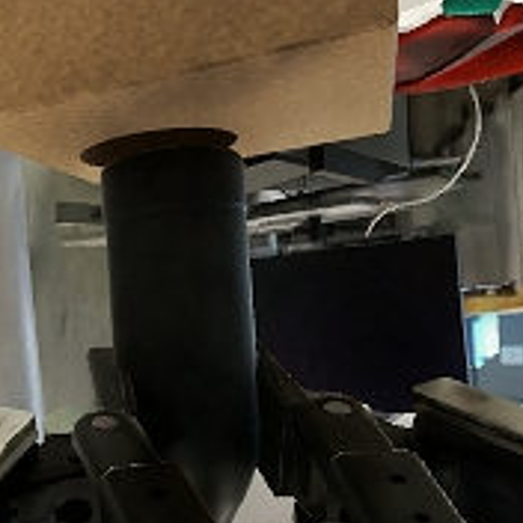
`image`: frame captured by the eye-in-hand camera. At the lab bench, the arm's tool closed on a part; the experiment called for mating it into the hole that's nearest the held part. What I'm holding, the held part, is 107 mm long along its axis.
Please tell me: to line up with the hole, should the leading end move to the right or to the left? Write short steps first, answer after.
Leading end at (170, 161), hole at (157, 149)
Gap along the axis ≈ 2.2 mm
Pushed straight in, it lands at (169, 152)
Its miss has a component of 12.0 px to the right
Scale that way ≈ 4.58 px/mm
Offset = 12.0 / 4.58 = 2.6 mm
Answer: Left
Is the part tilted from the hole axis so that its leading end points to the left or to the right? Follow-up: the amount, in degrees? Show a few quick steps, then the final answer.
Leading end at (170, 161)
50 mm back along its center line: (185, 384)
If it were straight, that would be at (189, 383)
The difference has a component of 4.4 px to the left
At about 4.49 px/mm, that's 4.4 / 4.49 = 1.0 mm
Its back end leans asin(1.0 / 50) = 1° that way, so its leading end points to the right
Answer: Right, 1 degree
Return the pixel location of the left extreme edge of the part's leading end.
(99, 169)
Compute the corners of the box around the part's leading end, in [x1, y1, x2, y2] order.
[100, 142, 242, 177]
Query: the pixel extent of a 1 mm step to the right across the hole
4.6
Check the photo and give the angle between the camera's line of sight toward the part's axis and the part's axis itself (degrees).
77 degrees
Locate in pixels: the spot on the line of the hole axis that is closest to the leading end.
(158, 159)
